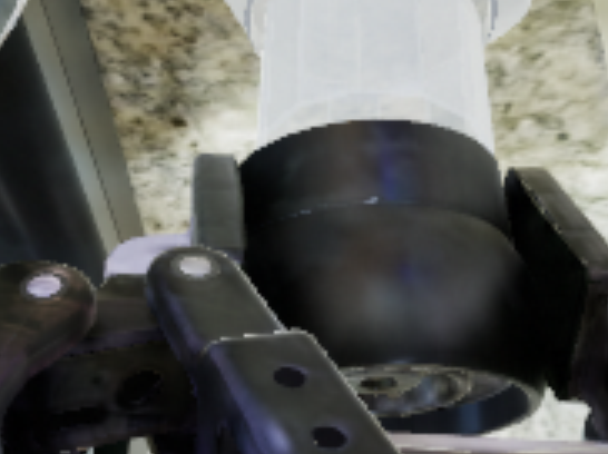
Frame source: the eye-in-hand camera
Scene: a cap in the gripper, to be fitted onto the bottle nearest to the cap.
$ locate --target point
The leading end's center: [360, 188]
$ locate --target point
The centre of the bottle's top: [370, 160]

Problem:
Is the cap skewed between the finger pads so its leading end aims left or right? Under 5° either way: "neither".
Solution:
neither
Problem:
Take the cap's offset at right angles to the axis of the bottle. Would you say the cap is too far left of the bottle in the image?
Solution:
Yes
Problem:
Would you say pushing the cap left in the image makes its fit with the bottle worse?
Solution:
Yes
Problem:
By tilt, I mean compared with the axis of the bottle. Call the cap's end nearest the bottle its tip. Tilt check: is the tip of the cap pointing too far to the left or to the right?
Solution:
left
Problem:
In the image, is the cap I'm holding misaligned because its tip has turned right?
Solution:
No
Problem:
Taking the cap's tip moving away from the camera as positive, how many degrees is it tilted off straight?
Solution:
-6°
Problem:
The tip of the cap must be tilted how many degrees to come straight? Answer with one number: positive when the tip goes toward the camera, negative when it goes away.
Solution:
-6°
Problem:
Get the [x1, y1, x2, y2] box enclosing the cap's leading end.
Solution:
[226, 117, 499, 244]
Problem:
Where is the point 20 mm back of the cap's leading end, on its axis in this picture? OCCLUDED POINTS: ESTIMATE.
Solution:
[370, 295]
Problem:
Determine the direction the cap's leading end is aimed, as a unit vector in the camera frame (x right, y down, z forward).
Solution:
[0.02, -0.85, 0.52]
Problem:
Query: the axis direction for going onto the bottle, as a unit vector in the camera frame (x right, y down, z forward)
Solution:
[0.11, -0.80, 0.59]
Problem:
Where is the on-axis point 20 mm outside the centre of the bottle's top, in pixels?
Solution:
[372, 260]
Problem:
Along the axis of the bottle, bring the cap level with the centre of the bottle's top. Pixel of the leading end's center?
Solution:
[359, 166]
